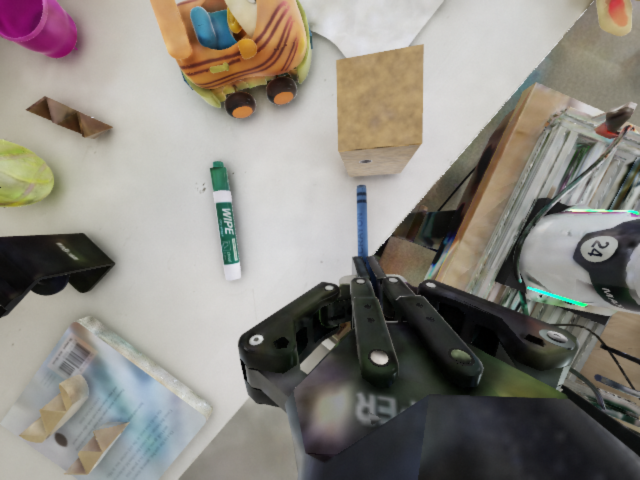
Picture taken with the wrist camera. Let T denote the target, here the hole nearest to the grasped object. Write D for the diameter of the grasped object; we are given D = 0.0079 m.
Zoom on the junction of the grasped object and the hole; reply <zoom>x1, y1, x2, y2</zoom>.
<zoom>320, 140, 420, 240</zoom>
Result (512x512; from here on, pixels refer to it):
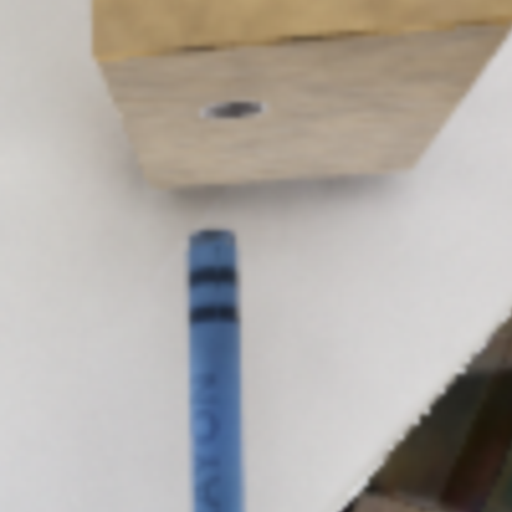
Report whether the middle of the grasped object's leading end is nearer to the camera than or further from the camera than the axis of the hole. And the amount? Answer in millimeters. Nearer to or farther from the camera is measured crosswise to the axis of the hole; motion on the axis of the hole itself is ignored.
Can't tell exactly from this view: probably between 11.0 mm nearer and 2.0 mm further. I'd look again from closer, or from another side.
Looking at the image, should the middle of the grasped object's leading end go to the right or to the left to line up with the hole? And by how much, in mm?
3.5 mm right
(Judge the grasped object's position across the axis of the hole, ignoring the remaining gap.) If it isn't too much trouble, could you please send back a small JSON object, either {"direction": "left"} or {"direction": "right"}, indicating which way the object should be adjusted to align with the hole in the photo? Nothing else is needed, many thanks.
{"direction": "right"}
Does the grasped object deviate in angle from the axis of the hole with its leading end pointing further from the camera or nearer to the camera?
Further
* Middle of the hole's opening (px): (233, 110)
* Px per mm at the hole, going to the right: 6.7
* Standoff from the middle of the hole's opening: 18.5 mm
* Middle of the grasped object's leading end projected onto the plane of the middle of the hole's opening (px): (210, 112)
